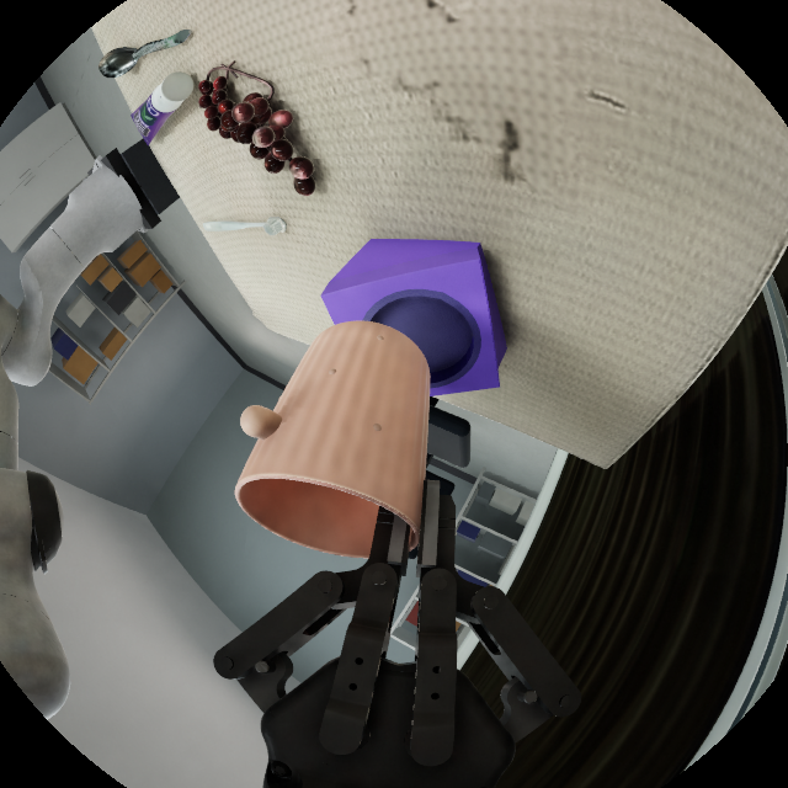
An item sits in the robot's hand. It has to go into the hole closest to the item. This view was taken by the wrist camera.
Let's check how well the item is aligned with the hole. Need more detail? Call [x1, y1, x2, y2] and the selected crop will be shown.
[210, 240, 680, 710]
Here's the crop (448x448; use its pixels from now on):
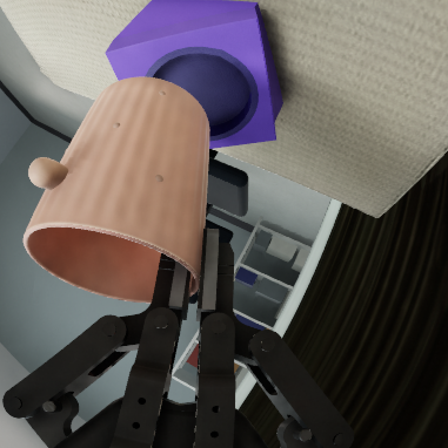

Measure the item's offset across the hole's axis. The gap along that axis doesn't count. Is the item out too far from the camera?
No

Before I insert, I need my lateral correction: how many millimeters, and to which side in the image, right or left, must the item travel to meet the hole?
29.9 mm, right

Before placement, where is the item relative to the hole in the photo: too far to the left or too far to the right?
It's too far to the left.

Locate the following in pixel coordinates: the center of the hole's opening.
[199, 98]

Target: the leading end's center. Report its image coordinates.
[149, 126]

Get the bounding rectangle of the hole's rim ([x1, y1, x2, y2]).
[147, 53, 251, 137]

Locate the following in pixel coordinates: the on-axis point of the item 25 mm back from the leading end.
[141, 155]

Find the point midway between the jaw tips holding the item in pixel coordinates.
[198, 250]

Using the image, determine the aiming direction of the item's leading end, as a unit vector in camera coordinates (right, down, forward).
[0.13, -0.69, 0.71]

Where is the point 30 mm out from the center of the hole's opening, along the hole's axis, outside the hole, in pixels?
[196, 124]

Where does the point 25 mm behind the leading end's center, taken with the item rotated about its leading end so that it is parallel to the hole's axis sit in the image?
[141, 155]

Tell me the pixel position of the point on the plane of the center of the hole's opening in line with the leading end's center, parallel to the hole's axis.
[162, 80]
